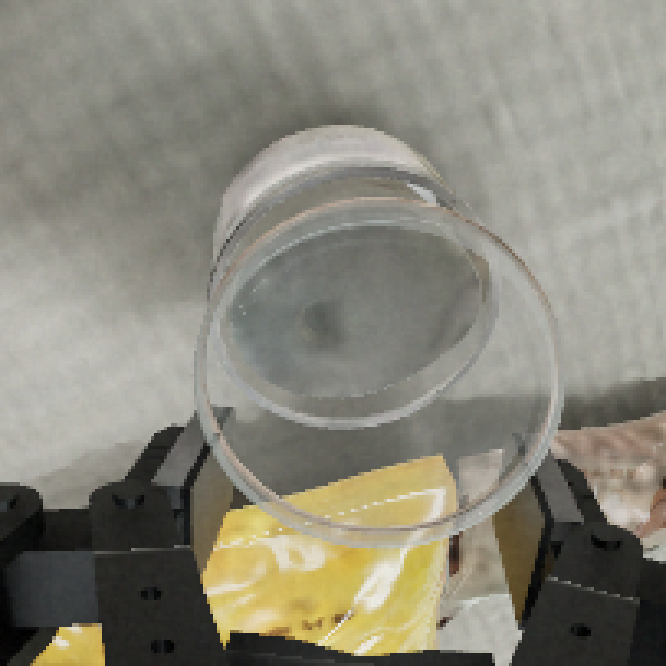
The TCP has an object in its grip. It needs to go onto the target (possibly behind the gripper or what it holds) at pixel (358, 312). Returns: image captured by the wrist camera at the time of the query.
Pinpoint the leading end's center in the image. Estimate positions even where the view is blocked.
(379, 379)
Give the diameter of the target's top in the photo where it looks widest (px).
301
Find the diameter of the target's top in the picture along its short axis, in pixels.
257
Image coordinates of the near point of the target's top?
(313, 175)
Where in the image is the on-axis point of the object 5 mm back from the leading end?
(378, 392)
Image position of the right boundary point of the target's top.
(502, 265)
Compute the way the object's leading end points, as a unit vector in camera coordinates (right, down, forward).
[0.07, -0.36, 0.93]
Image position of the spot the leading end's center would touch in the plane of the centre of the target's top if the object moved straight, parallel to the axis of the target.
(358, 315)
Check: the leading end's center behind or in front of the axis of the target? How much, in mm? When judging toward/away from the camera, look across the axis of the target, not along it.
1 mm behind
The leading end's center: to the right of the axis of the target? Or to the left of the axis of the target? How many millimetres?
0 mm
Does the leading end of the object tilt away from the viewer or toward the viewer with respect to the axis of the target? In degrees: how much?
15 deg away
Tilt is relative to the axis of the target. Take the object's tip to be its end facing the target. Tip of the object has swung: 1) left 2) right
2
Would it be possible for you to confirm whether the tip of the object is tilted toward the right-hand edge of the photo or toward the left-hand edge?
It is tilted toward the right-hand edge.
